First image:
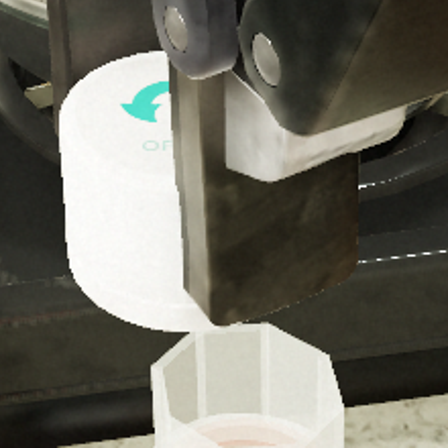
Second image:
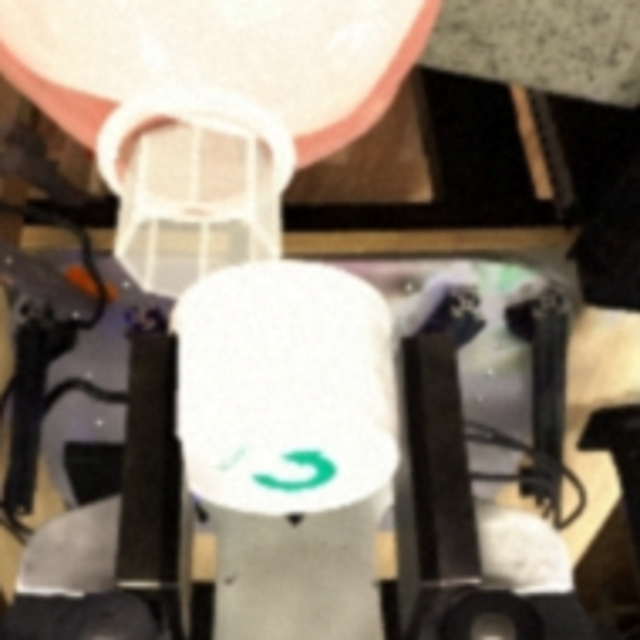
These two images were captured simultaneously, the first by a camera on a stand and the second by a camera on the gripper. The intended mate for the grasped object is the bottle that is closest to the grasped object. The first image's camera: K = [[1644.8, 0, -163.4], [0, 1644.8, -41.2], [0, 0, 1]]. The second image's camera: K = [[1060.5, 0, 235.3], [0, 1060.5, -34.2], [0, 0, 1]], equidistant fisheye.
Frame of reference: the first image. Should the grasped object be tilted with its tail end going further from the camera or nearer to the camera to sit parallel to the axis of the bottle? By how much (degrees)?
0°
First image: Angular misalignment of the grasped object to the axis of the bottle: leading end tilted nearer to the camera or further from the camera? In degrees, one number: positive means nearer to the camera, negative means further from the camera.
0
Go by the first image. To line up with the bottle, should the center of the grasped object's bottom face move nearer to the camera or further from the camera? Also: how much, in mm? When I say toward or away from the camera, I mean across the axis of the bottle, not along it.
Nearer, 10 mm
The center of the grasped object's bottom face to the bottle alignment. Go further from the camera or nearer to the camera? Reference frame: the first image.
Nearer
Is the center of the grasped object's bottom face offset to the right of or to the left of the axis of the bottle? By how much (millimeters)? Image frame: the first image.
Left, 8 mm
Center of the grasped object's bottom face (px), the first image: [181, 252]
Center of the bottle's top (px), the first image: [245, 386]
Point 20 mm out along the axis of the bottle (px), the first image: [243, 270]
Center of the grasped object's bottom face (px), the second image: [281, 326]
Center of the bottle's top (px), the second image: [197, 256]
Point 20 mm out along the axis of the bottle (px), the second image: [192, 366]
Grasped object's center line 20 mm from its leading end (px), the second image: [282, 449]
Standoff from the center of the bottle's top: 14 mm
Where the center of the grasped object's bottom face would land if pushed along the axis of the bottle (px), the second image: [279, 248]
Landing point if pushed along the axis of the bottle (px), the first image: [185, 332]
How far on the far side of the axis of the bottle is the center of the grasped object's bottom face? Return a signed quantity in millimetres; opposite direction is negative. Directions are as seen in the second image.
-2
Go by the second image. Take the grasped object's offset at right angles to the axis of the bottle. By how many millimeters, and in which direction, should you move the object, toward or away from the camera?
2 mm away from the camera
